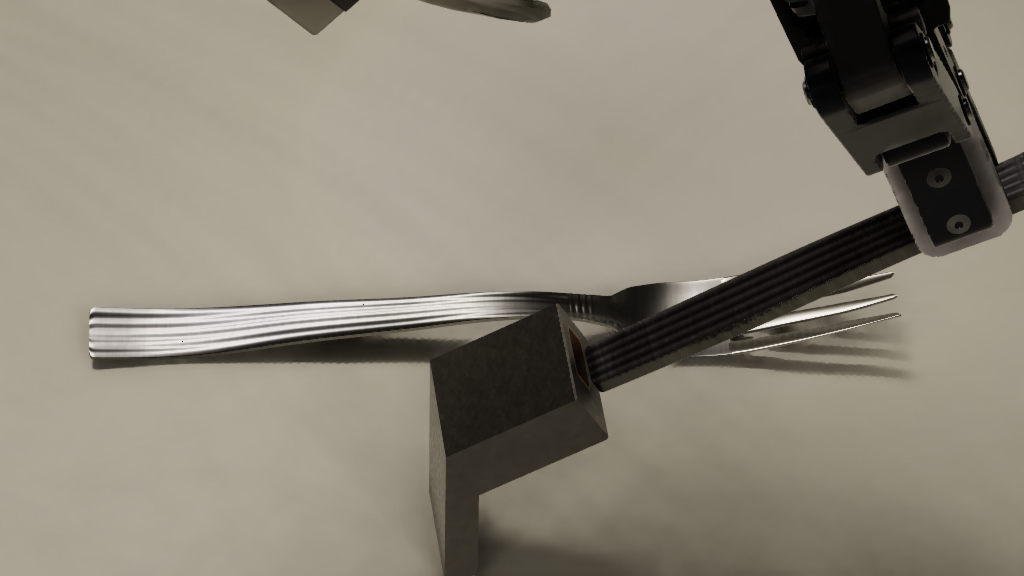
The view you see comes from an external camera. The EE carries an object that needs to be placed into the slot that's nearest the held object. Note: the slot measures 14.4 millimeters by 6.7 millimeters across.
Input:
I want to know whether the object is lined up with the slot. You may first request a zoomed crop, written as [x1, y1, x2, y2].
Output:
[500, 250, 760, 510]
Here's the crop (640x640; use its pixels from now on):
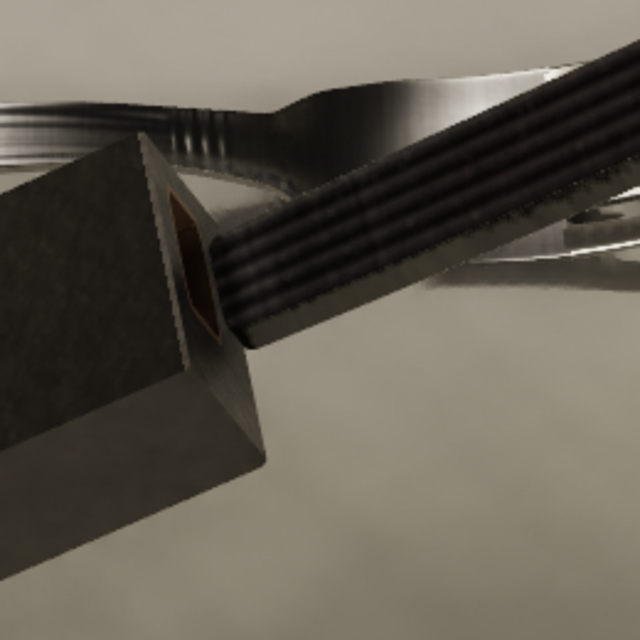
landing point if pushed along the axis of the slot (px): [212, 303]
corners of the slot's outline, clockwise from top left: [167, 187], [198, 227], [222, 341], [190, 302]
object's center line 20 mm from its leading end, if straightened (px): [418, 212]
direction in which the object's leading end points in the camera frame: [-0.88, 0.40, 0.26]
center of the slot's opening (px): [194, 264]
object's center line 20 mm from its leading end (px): [417, 212]
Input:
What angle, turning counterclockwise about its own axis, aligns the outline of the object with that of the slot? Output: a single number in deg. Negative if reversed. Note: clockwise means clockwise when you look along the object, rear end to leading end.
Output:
-3
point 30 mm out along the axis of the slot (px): [484, 135]
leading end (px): [225, 297]
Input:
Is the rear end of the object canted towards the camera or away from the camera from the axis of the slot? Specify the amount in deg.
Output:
0 degrees
